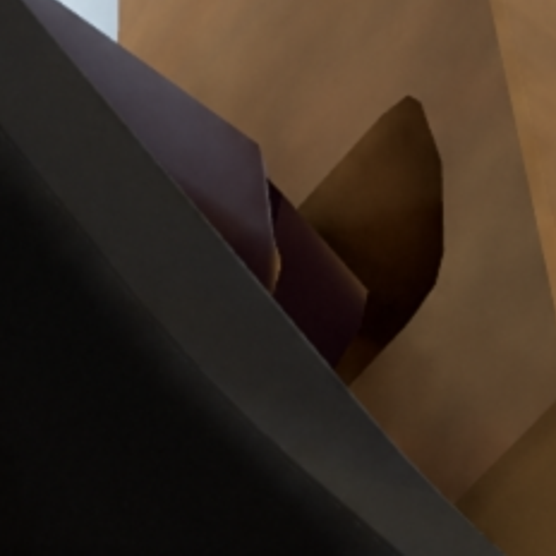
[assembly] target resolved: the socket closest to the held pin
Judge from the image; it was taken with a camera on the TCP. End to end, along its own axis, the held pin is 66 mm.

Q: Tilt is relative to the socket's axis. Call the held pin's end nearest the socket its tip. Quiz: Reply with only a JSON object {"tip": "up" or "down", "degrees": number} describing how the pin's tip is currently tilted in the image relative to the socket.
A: {"tip": "down", "degrees": 3}
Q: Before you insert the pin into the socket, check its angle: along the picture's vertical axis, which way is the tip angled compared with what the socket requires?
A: Down
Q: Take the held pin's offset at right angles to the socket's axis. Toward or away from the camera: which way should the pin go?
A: Away from the camera
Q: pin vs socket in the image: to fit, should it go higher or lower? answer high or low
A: high
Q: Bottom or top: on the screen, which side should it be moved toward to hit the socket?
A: top
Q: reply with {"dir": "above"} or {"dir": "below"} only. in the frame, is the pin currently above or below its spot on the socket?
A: {"dir": "below"}
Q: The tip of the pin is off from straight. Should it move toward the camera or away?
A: toward
